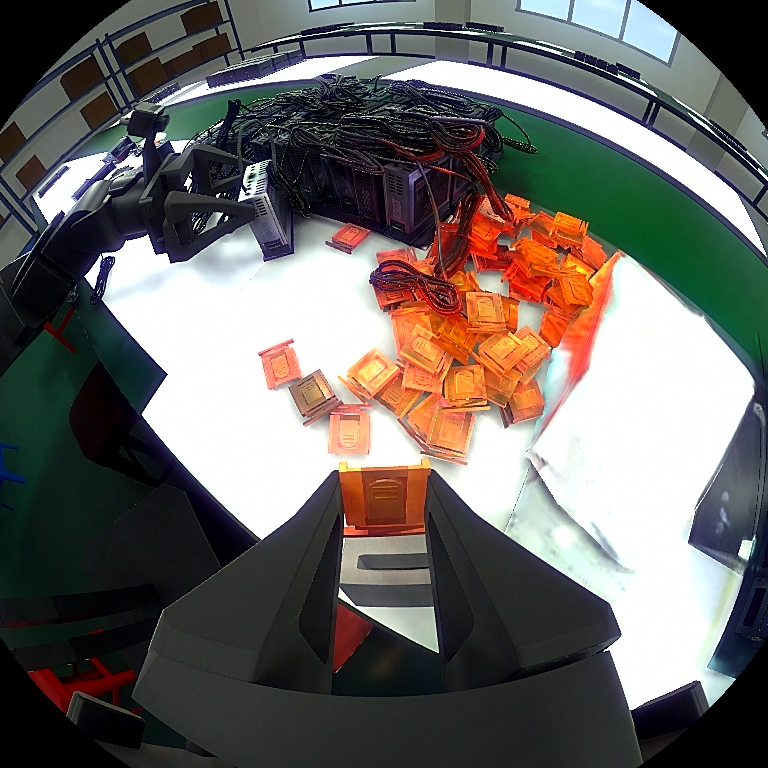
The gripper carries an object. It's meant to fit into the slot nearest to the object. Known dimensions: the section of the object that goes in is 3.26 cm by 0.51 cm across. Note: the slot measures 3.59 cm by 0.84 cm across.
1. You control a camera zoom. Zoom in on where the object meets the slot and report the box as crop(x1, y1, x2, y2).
crop(320, 430, 470, 580)
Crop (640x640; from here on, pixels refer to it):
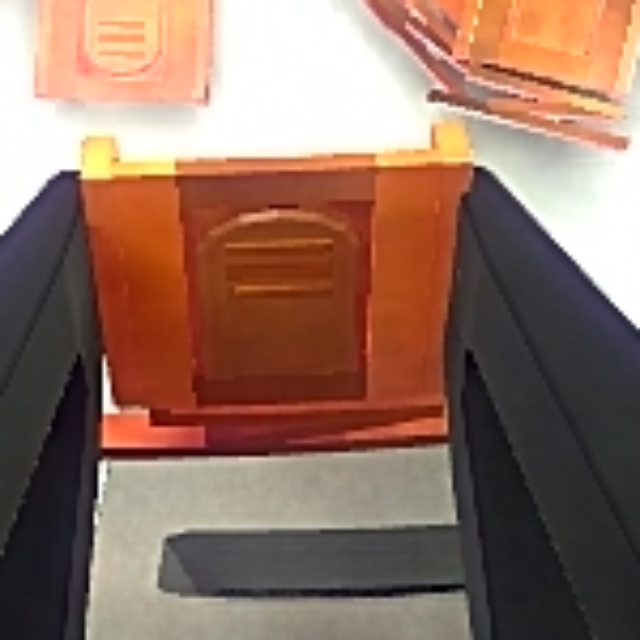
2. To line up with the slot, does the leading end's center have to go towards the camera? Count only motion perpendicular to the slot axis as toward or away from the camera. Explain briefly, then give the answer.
Leading end at (280, 438), slot at (326, 563)
Gap along the axis ≈ 23.5 mm
Pushed straight in, it lands at (326, 550)
Its miss has a component of 12.1 px away from the camera
Scale that way ≈ 8.12 px/mm
Offset = 12.1 / 8.12 = 1.5 mm
Answer: Yes
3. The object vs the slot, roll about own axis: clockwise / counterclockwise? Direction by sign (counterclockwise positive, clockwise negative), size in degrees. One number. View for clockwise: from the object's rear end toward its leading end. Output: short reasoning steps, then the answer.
Across its leading end, its midline runs from (101, 442) to (458, 427)
Matched to the slot, that would run from (104, 422) to (460, 447)
So it's rolled about 8° counterclockwise
Answer: 8
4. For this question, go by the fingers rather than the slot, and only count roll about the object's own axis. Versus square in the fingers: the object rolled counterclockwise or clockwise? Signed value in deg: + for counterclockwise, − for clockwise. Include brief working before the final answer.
Across its leading end, its midline runs from (101, 442) to (458, 427)
Square in the fingers, that would run from (101, 438) to (459, 431)
So it's rolled about 2° counterclockwise
Answer: 2
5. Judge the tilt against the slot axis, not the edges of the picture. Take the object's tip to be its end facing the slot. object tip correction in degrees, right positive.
12
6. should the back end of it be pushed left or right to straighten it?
left
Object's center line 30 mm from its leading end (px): (276, 209)
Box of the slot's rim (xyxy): [159, 523, 501, 599]
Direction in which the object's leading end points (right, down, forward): [0.01, 0.89, 0.46]
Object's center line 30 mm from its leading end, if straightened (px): (200, 233)
